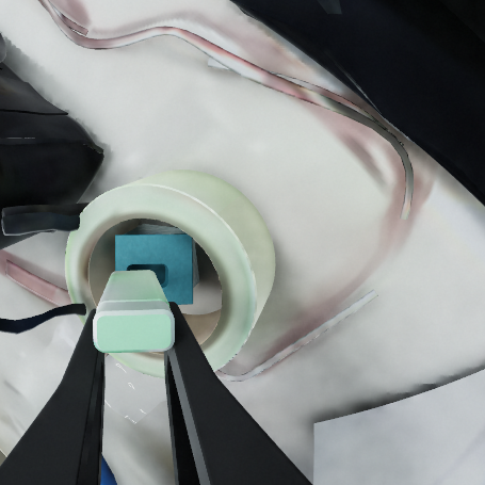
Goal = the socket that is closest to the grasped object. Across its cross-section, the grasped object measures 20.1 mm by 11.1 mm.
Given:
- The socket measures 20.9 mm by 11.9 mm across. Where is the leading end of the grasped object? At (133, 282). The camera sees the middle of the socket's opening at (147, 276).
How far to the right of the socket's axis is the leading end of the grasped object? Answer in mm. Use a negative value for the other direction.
-6.9
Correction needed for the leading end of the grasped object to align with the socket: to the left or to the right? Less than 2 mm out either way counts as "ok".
right
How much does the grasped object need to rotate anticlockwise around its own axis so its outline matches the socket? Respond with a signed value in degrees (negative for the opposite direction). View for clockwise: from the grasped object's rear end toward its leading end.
-1
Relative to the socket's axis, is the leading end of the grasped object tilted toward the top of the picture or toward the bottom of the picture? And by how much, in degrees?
4 degrees up
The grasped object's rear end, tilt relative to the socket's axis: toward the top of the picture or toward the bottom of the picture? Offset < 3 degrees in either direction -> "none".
down
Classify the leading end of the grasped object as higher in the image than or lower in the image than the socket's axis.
lower
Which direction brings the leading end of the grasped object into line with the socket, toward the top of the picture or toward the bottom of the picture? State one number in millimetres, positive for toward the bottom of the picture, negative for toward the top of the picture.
-1.6
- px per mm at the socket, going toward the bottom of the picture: 2.0
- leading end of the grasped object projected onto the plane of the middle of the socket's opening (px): (133, 279)
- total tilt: 4 degrees
